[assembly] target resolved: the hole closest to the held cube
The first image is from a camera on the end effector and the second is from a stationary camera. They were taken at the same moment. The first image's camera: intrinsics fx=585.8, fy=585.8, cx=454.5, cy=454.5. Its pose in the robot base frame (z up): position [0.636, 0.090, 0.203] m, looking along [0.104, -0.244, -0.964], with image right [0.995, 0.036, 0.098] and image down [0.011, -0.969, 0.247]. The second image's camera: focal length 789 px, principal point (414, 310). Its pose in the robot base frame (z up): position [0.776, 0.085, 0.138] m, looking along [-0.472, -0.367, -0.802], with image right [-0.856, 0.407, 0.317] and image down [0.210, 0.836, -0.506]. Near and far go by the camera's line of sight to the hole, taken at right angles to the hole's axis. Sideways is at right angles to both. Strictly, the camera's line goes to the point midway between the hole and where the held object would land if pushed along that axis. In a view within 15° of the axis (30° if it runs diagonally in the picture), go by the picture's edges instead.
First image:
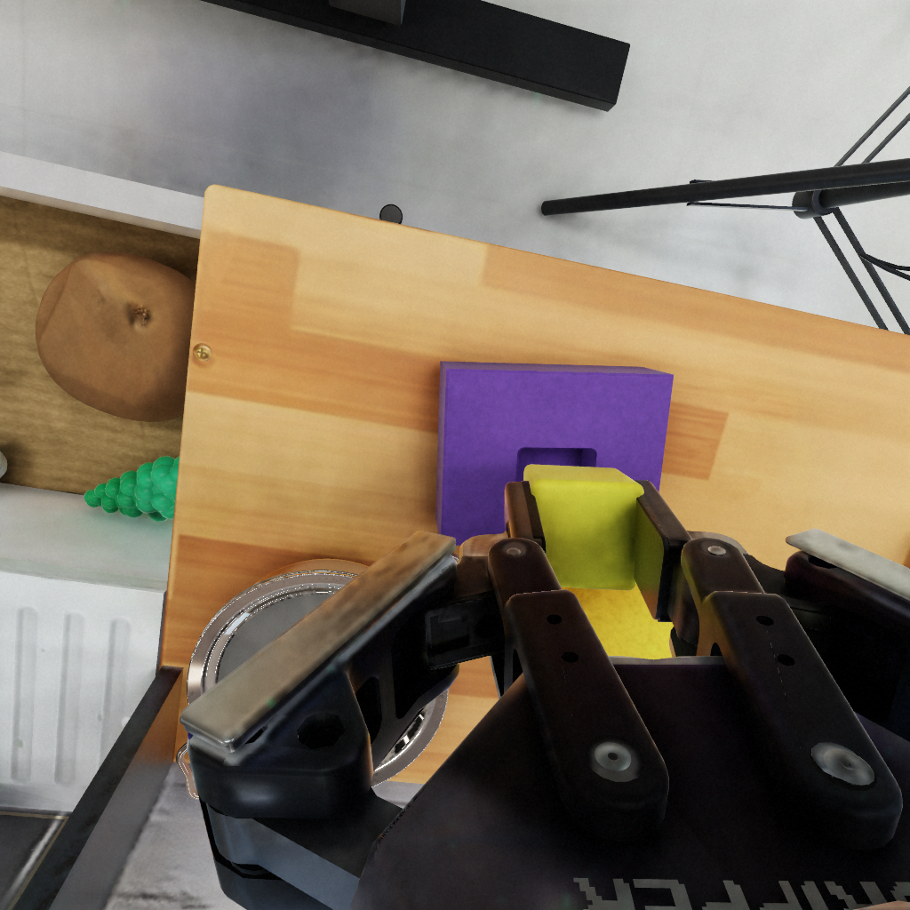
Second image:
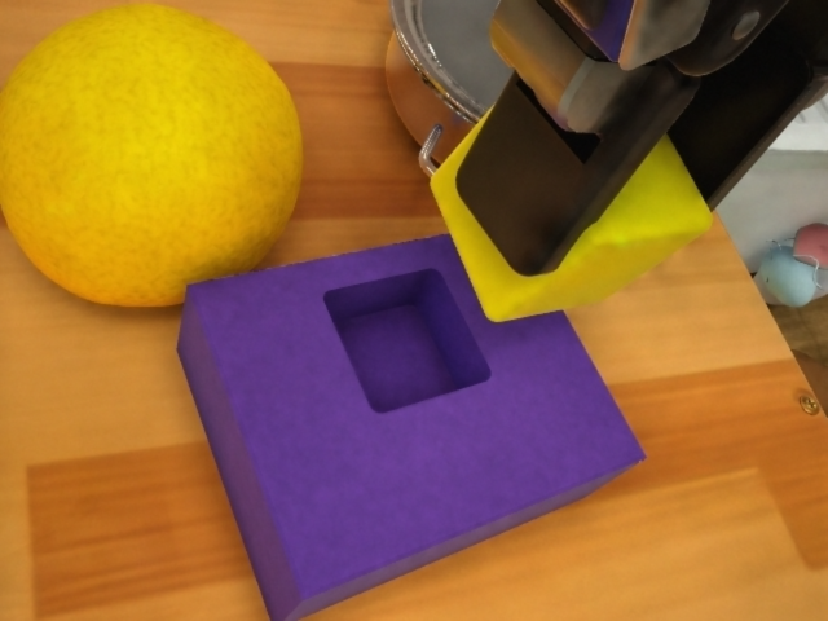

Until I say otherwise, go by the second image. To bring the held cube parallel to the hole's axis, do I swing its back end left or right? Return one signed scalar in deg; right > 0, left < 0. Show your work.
Leading end at (514, 244)
10 mm back along its center line: (548, 215)
If it were straight, that would be at (539, 210)
The difference has a component of 9.7 px right
At about 5.83 px/mm, that's 9.7 / 5.83 = 1.7 mm
Its back end leans asin(1.7 / 10) = 10° that way, so its leading end points left
=> -10

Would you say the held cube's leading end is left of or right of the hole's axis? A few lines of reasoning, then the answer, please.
Leading end at (514, 244), hole at (408, 335)
Gap along the axis ≈ 38.8 mm
Pushed straight in, it lands at (441, 345)
Its miss has a component of 32.3 px right
Scale that way ≈ 4.54 px/mm
Offset = 32.3 / 4.54 = 7.1 mm
=> Right
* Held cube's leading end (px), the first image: (568, 511)
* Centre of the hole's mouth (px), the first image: (554, 486)
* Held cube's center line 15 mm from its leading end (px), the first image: (576, 523)
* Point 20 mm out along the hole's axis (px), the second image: (439, 287)
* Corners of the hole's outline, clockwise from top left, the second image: (319, 292), (437, 266), (494, 378), (374, 416)
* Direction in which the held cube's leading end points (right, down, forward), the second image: [-0.47, 0.44, 0.77]
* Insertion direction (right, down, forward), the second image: [-0.32, 0.51, 0.80]
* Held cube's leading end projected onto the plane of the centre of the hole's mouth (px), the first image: (538, 476)

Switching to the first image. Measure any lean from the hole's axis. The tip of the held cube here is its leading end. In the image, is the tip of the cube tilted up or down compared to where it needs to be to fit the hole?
down

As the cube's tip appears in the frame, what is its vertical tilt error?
Tip tilted down
